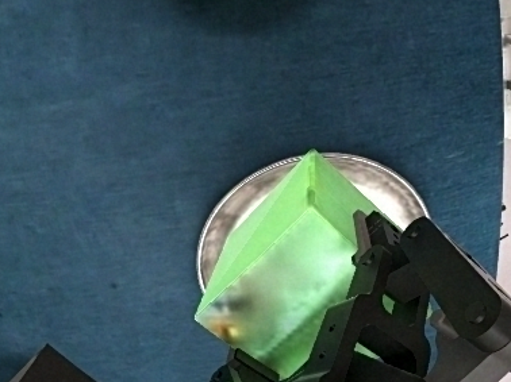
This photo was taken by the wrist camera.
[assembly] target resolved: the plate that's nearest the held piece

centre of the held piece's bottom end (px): (317, 236)
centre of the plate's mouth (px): (320, 267)
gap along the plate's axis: 0.016 m
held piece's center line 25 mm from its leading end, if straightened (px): (325, 261)
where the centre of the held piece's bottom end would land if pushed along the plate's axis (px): (312, 222)
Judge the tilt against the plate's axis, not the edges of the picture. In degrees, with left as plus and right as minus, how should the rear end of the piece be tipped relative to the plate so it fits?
-7.8°
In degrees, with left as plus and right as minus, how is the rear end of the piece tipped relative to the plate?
+7.8°
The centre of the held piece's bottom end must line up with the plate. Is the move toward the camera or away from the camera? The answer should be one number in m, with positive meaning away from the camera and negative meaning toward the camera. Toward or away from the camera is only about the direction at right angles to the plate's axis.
0.030
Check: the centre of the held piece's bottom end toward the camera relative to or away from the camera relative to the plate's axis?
toward
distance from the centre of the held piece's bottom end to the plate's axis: 0.030 m
